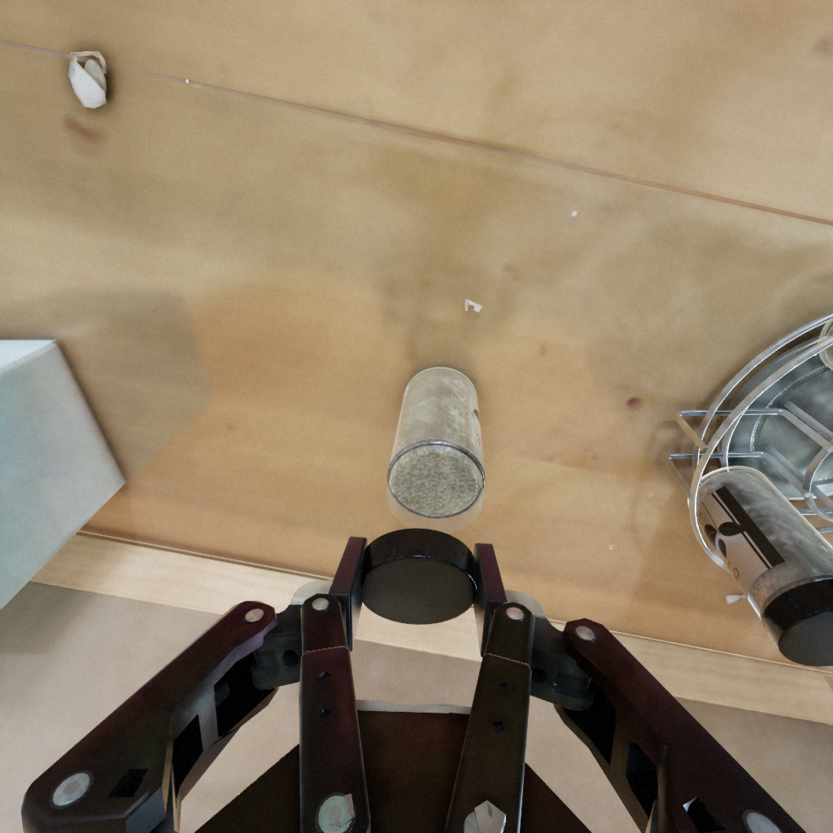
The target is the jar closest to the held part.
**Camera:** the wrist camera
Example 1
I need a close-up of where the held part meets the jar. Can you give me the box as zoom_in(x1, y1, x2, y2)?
zoom_in(280, 380, 540, 640)
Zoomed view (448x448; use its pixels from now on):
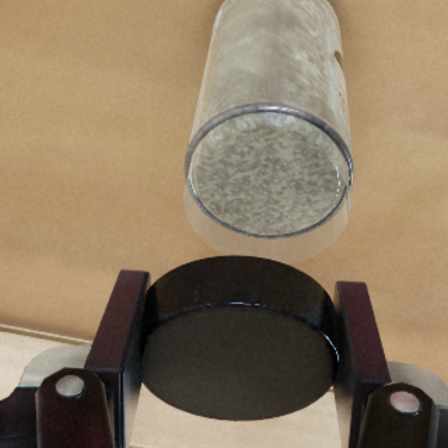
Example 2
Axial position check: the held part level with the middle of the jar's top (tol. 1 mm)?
No
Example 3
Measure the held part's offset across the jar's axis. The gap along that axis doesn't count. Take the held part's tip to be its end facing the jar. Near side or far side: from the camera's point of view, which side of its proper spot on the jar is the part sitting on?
Far side
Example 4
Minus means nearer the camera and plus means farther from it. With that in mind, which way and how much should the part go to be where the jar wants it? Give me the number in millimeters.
-16.1 mm
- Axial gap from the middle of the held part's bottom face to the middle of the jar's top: 20.4 mm
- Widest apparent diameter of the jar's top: 167 px
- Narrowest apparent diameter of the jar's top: 126 px
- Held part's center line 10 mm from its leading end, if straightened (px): (234, 356)
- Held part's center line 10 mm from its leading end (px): (236, 358)
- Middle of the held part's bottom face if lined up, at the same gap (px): (262, 270)
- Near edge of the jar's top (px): (272, 139)
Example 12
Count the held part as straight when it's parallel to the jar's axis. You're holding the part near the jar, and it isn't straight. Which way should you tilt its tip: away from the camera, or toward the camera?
away
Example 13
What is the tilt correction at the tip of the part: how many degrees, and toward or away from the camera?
5° away from the camera
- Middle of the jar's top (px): (266, 206)
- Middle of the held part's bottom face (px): (237, 318)
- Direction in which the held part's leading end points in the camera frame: [0.03, -0.59, 0.81]
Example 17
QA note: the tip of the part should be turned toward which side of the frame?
Right
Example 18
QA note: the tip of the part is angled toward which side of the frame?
Left
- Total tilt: 6°
